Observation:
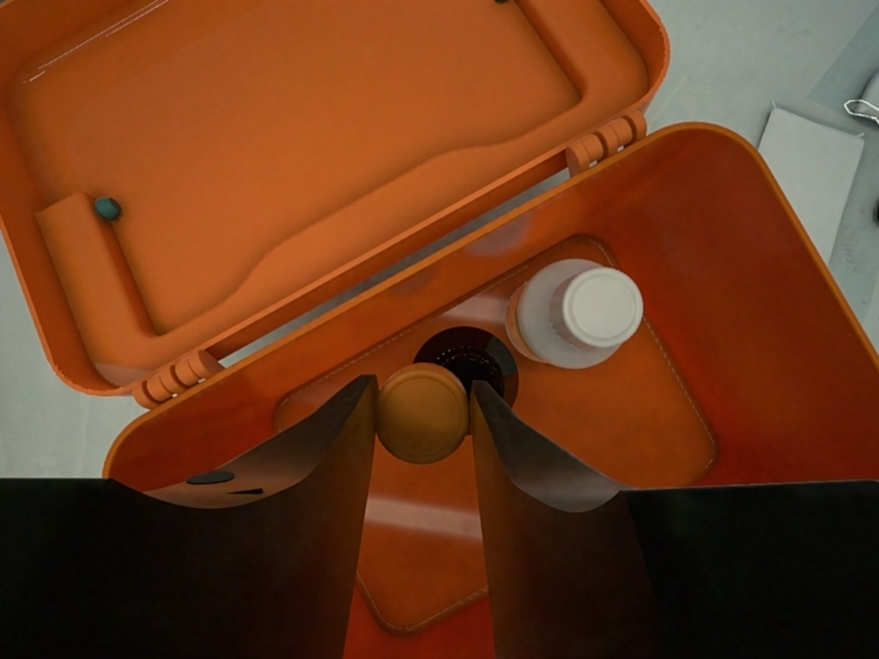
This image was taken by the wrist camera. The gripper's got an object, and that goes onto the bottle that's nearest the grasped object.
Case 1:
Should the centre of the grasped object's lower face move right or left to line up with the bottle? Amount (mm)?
14.2 mm right
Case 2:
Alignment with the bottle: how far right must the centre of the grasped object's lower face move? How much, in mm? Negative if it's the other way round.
14.2
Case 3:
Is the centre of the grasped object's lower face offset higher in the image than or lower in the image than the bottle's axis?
lower
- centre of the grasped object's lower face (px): (423, 408)
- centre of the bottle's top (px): (466, 389)
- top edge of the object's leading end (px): (423, 362)
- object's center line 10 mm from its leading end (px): (422, 413)
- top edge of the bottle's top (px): (466, 353)
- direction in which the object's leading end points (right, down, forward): [0.01, 0.01, 1.00]
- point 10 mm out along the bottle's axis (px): (467, 392)
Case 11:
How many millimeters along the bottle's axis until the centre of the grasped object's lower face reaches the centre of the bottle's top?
Hard to tell when looking along the axis: about 7 to 25 mm. A side view would help.
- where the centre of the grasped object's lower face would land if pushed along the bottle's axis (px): (425, 403)
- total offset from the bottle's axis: 15.1 mm
